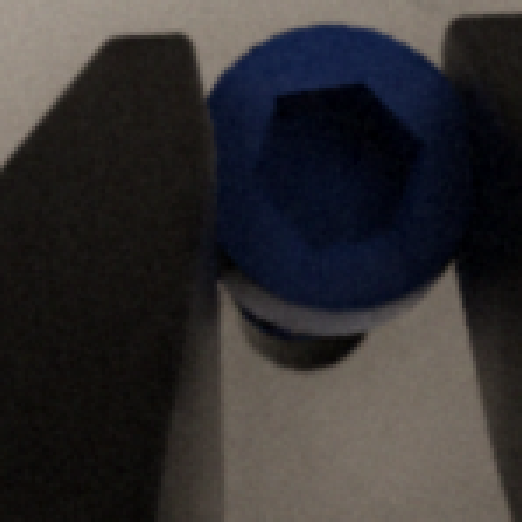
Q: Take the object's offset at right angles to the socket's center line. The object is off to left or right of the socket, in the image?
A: Left
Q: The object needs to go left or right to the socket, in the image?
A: Right
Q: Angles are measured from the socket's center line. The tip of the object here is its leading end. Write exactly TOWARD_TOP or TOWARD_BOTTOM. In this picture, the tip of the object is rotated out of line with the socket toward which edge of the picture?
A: TOWARD_TOP
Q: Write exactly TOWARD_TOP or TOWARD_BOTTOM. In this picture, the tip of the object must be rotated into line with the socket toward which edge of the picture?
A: TOWARD_BOTTOM
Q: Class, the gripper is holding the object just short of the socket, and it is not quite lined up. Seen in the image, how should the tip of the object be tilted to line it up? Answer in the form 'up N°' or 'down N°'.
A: down 8°
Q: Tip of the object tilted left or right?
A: Left
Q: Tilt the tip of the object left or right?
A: Right
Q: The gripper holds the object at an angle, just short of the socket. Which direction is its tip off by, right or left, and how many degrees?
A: Left, 3 degrees
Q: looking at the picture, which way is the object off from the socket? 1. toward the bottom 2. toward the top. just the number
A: 1
